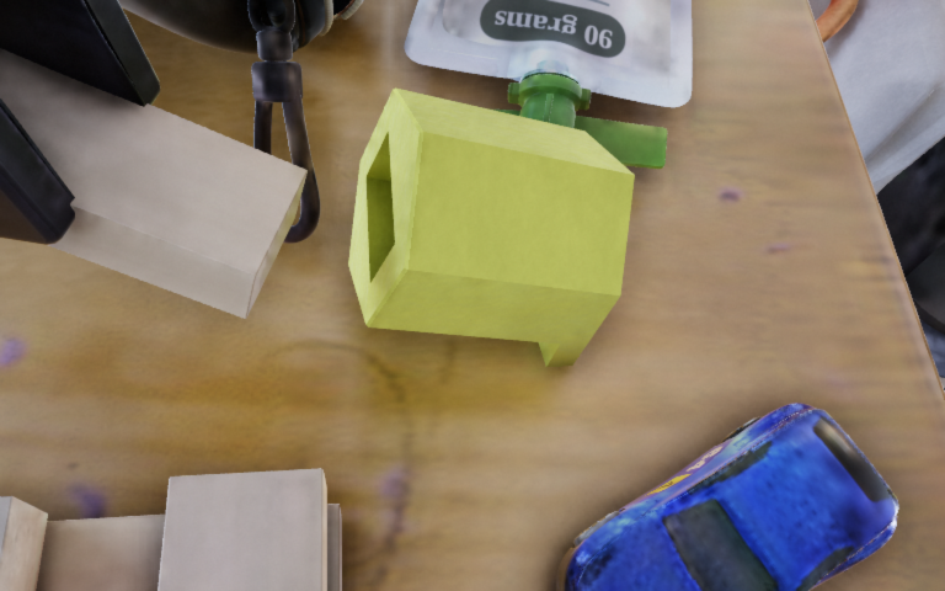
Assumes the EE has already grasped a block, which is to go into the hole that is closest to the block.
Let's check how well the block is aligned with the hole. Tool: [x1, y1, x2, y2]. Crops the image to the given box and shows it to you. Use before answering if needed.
[0, 70, 510, 580]
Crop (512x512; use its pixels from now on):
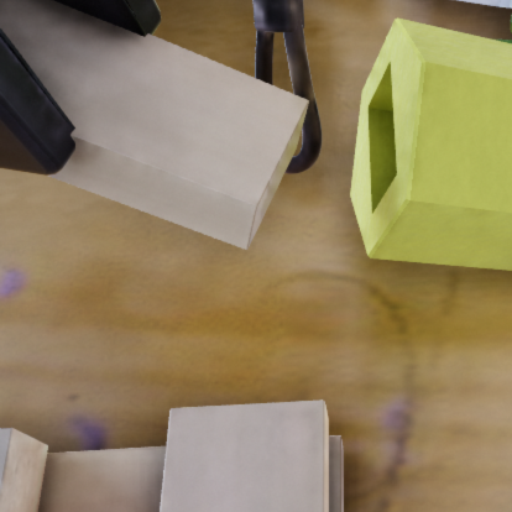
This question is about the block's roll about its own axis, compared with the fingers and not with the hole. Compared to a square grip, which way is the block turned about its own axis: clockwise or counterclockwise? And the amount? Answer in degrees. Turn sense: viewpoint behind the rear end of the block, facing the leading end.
3.5° counterclockwise
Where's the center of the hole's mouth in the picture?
[381, 137]
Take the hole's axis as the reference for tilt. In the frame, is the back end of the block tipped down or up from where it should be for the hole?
up
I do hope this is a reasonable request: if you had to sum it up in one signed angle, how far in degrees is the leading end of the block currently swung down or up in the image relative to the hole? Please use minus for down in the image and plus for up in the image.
-14.3°
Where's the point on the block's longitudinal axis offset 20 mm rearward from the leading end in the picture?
[163, 128]
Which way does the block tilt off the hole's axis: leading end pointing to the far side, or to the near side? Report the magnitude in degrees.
14.0° to the near side
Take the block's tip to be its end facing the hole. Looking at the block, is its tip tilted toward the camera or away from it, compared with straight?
toward
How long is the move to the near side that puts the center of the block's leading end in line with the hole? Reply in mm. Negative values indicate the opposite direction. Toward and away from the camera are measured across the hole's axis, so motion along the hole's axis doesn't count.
-6.2
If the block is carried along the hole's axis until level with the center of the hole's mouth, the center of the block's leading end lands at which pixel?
[383, 188]
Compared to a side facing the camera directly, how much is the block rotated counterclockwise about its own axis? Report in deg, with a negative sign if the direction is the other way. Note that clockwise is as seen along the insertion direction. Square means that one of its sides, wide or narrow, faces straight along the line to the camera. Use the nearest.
+34.8
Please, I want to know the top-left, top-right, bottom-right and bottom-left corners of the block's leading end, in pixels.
[310, 99], [296, 148], [247, 251], [257, 207]
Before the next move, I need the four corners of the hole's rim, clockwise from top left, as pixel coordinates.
[390, 60], [396, 174], [371, 214], [367, 107]
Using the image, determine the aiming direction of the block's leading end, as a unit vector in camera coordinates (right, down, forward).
[0.91, 0.37, 0.18]
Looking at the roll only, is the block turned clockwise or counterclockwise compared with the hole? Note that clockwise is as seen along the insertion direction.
counterclockwise
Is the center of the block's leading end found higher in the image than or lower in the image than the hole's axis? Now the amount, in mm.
9.1 mm lower
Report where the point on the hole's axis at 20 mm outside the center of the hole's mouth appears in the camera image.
[272, 120]
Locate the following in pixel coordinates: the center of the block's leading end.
[279, 174]
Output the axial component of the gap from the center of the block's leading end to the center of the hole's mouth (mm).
18.6
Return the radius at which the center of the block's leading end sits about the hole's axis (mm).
11.0
